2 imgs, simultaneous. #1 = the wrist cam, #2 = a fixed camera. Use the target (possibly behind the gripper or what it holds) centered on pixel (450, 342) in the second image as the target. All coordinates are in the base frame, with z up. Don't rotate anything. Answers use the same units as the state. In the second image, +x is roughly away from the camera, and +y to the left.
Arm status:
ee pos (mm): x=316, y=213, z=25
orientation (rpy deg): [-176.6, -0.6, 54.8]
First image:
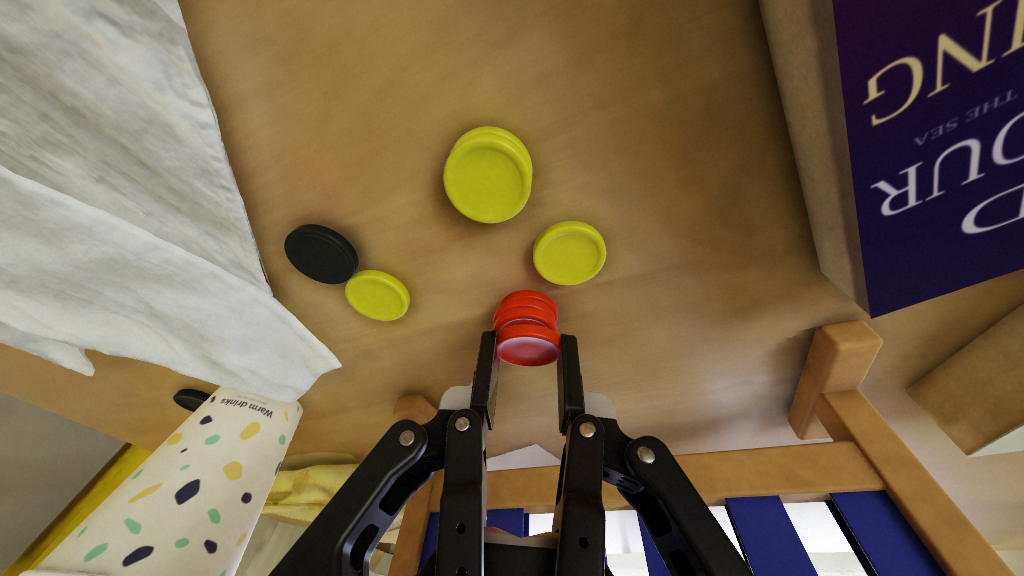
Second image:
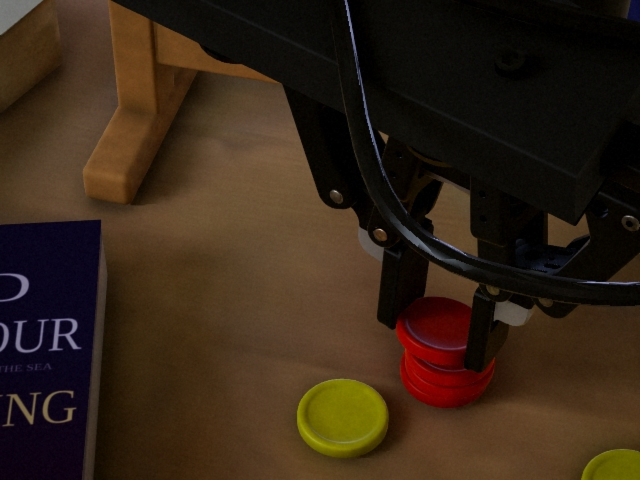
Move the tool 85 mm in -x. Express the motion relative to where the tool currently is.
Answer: x=-85, y=0, z=0

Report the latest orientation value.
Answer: [-176.6, -0.6, 54.8]

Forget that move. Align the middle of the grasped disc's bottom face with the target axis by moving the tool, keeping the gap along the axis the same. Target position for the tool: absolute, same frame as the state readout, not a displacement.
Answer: x=319, y=209, z=25
